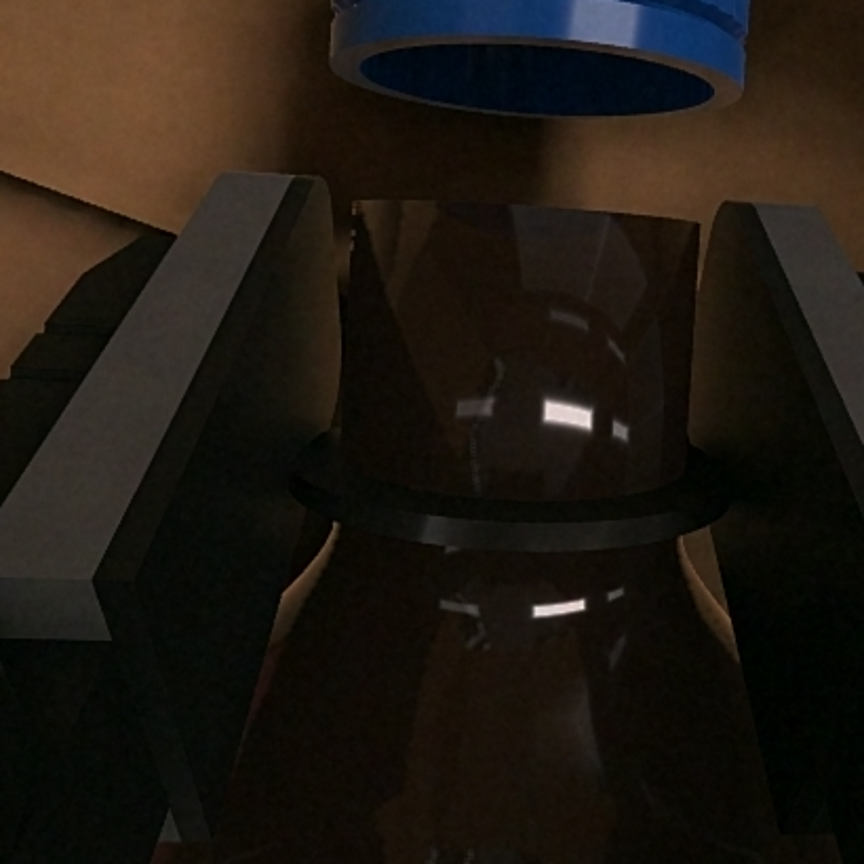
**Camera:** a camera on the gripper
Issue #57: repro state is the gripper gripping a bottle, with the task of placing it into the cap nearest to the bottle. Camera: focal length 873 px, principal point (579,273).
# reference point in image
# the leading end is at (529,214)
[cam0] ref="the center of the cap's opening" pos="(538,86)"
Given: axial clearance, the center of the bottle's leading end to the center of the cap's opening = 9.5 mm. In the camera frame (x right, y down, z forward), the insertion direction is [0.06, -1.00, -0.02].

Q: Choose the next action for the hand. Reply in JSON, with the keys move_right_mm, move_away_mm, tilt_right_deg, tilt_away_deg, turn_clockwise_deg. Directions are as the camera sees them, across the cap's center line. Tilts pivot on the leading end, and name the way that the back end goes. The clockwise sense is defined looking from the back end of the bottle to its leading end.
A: {"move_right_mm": 0.1, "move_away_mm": 0.3, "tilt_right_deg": 0, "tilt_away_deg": 0, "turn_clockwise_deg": 0}
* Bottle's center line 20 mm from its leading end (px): (512,483)
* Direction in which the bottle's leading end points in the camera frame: [0.06, -1.00, -0.02]
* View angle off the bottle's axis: 87°
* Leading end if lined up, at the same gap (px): (530,214)
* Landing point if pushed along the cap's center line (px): (536,85)
